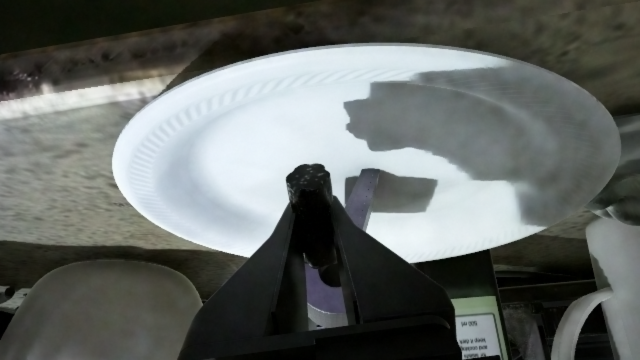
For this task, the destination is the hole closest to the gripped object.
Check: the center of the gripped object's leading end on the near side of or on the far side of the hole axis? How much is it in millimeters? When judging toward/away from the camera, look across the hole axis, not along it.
near side, 3.0 mm

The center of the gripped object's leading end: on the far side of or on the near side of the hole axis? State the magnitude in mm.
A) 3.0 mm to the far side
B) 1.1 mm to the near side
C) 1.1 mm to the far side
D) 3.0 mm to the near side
D

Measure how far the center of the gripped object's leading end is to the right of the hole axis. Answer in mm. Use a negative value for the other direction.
-6.2

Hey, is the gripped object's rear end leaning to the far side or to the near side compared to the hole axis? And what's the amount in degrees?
far side, 28°

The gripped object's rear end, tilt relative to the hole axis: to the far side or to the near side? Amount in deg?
far side, 28°
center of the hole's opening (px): (336, 268)
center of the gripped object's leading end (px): (320, 254)
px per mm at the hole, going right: 2.3
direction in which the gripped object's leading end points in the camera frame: [0.12, 0.79, 0.60]
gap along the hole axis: 31.3 mm
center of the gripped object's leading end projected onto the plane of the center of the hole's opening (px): (322, 275)
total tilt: 28°
